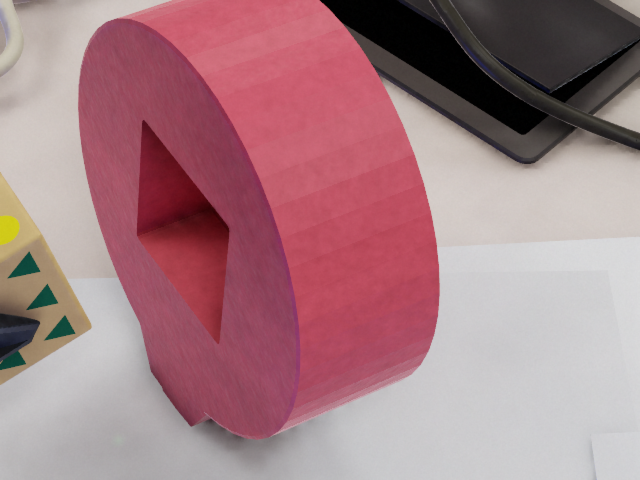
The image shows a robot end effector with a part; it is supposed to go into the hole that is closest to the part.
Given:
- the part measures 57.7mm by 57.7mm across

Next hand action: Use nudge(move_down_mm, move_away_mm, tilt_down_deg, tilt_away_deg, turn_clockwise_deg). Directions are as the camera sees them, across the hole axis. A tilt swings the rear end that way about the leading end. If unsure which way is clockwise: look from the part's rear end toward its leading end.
nudge(19.7, 3.4, -11, -16, 1)
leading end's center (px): (31, 225)
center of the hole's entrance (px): (180, 232)
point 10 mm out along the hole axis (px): (155, 242)
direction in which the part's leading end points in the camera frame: [0.84, -0.52, 0.14]
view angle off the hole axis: 68°
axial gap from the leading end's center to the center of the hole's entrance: 50.5 mm
